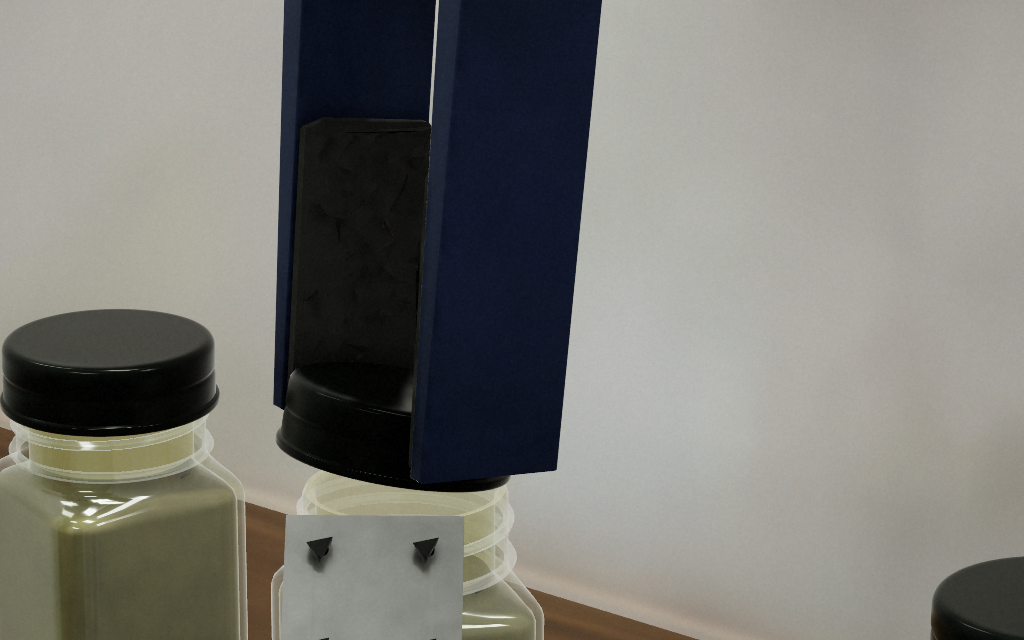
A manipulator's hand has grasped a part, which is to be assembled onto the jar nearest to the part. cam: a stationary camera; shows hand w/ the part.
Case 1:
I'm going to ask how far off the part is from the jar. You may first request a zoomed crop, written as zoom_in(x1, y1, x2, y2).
zoom_in(230, 230, 640, 640)
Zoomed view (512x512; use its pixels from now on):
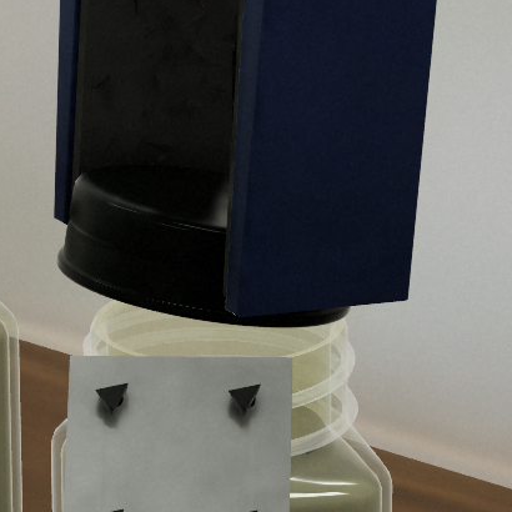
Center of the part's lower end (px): (203, 287)
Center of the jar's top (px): (218, 321)
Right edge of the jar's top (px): (348, 320)
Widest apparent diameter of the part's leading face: 296 px
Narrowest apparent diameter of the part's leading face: 66 px
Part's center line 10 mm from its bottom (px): (214, 217)
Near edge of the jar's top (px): (219, 367)
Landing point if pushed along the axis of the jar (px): (203, 315)
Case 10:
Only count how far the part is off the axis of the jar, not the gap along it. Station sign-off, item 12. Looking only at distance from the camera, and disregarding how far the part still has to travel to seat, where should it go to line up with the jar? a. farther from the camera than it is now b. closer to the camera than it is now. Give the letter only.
b
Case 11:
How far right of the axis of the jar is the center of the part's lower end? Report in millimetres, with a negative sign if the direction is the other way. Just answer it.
-2.1
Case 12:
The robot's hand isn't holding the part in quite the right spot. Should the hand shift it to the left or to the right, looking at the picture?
It should shift it to the right.
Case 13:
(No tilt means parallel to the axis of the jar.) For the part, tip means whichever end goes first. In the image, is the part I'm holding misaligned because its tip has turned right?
No
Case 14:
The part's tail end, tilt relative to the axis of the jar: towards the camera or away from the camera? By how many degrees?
6° away
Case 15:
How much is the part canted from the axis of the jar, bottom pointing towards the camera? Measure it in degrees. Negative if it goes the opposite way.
6
